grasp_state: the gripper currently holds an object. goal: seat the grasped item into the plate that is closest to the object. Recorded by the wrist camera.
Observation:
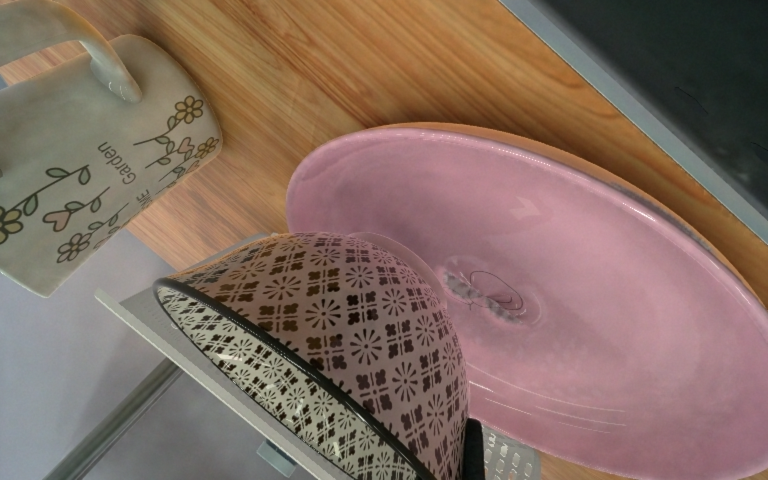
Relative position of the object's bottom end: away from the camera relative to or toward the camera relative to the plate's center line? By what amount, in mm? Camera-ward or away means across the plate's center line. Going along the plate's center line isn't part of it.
toward, 15.2 mm
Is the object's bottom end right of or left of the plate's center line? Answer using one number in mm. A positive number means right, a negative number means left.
-38.3
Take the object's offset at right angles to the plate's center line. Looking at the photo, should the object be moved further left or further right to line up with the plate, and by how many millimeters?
Further right, 38.3 mm
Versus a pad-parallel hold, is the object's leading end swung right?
yes
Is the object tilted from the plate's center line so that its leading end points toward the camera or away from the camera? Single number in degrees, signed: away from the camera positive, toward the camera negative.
3.2
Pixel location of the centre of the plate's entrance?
[463, 336]
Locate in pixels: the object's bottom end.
[391, 278]
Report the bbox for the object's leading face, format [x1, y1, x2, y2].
[341, 230, 447, 321]
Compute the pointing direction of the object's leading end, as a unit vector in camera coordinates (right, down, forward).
[0.53, -0.64, 0.55]
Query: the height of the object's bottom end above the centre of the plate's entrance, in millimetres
3.7 mm
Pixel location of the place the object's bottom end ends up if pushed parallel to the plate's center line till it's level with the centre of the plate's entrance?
[396, 272]
